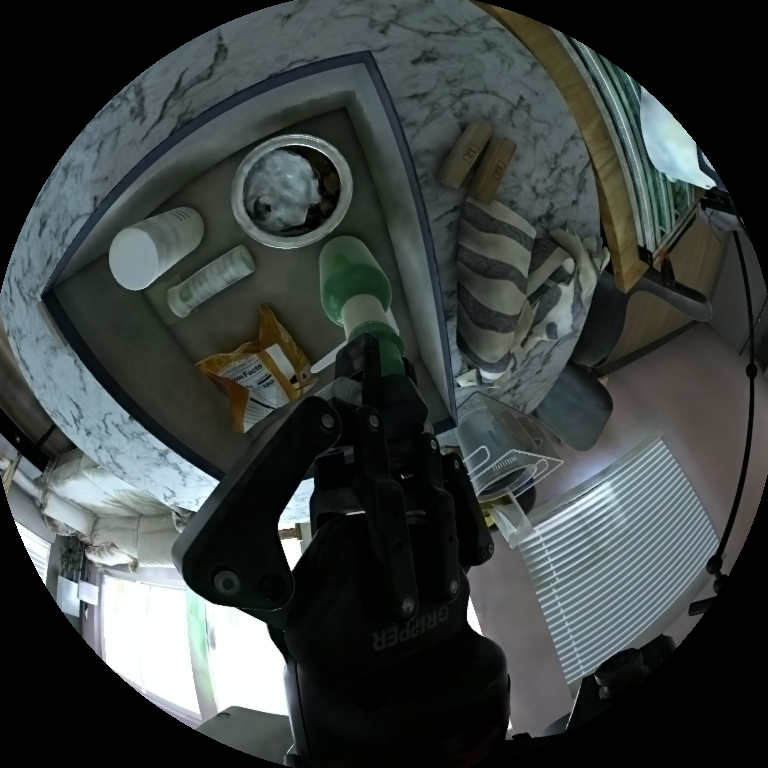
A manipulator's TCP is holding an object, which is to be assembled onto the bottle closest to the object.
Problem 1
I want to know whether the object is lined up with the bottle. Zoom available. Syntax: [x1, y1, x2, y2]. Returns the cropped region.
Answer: [330, 330, 450, 450]
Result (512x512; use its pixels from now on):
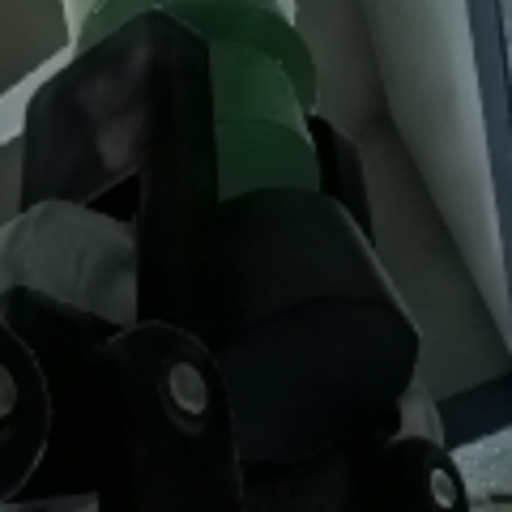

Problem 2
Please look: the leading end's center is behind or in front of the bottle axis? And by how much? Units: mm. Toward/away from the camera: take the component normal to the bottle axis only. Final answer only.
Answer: 2 mm behind

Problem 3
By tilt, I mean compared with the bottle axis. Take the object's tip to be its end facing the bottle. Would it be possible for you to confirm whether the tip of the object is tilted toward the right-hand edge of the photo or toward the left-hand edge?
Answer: It is tilted toward the left-hand edge.

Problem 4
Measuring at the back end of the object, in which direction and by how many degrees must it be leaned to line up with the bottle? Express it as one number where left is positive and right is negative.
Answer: +4°

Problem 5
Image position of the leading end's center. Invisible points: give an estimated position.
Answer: (254,275)

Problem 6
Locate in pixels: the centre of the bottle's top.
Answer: (227,197)

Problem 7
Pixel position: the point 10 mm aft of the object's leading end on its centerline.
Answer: (286,349)

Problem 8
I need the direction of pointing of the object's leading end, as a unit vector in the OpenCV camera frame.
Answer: [-0.28, -0.65, 0.71]

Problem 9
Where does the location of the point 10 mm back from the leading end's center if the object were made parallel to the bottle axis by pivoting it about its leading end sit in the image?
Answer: (279,351)

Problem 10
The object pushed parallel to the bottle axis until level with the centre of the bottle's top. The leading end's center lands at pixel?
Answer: (233,212)

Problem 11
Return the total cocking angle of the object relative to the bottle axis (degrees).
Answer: 4
